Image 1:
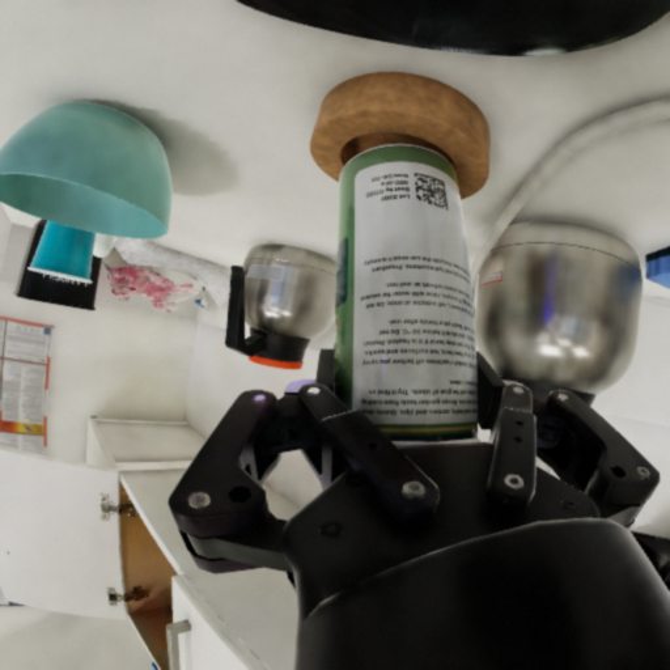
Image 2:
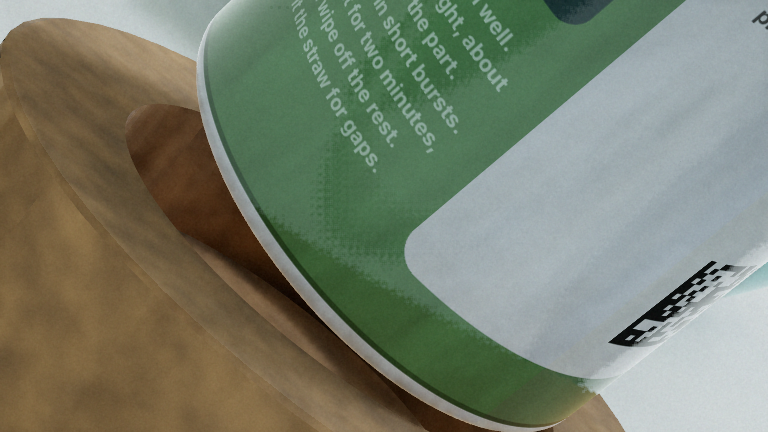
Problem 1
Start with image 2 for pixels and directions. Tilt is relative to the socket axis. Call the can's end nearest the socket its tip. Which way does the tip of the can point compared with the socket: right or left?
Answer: Left

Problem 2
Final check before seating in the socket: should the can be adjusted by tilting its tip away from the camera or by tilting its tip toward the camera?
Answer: It should be adjusted by tilting its tip 11° toward the camera.

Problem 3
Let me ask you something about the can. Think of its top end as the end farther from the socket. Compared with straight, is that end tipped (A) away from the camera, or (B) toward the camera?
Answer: B

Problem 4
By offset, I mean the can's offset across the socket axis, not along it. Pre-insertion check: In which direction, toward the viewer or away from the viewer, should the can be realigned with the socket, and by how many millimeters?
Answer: Away from the viewer, 1 mm
